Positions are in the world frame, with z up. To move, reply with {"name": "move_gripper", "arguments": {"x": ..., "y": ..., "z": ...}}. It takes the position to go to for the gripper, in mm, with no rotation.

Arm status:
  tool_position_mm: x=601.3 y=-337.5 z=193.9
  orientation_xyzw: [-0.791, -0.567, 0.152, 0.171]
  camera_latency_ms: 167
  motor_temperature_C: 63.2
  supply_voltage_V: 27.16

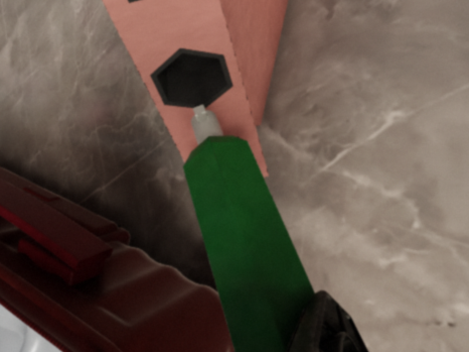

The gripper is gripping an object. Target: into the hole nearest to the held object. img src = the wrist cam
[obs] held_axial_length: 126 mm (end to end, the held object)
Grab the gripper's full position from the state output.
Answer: x=601.3 y=-337.5 z=193.9
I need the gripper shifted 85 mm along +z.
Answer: {"name": "move_gripper", "arguments": {"x": 601.3, "y": -337.5, "z": 278.9}}
